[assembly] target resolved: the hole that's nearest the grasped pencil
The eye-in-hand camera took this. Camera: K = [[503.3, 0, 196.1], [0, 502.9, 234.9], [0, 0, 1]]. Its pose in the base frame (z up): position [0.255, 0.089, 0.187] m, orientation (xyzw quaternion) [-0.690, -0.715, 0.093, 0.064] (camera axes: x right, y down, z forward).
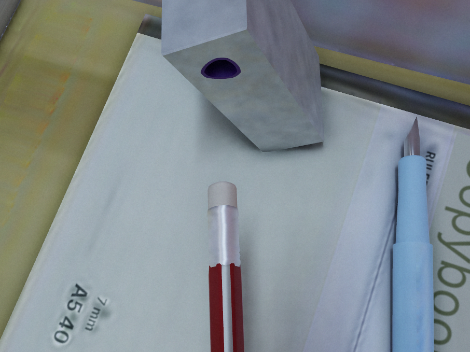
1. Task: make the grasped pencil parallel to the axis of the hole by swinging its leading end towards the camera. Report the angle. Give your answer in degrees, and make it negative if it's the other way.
-1
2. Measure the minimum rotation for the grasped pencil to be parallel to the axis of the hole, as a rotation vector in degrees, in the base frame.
[0, -1, -1]
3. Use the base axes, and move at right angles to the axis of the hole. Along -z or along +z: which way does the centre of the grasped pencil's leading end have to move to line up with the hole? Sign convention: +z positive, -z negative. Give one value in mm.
-8.9
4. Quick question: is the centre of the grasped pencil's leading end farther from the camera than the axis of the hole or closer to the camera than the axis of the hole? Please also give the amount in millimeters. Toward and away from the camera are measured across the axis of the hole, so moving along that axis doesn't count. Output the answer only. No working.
8.9 mm closer
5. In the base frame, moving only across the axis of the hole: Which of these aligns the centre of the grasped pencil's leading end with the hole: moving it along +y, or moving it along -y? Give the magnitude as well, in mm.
0.4 mm +y
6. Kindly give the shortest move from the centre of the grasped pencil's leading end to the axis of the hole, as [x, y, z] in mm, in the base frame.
[0.0, 0.4, -8.9]
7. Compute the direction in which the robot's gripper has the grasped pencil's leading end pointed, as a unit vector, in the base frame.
[-1.00, -0.06, 0.02]
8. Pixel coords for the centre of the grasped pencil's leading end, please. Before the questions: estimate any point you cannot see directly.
(222,184)
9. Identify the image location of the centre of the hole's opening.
(220,69)
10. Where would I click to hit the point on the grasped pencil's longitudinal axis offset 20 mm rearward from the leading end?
(225,270)
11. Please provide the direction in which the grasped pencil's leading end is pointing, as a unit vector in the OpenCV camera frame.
[-0.02, -0.98, 0.20]
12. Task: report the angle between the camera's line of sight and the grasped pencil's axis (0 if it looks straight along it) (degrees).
73
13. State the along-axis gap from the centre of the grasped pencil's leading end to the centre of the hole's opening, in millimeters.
34.7
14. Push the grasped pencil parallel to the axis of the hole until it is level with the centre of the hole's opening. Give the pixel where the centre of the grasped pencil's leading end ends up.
(219,49)
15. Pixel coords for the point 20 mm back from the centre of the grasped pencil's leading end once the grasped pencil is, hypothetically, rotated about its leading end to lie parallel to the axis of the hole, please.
(223,270)
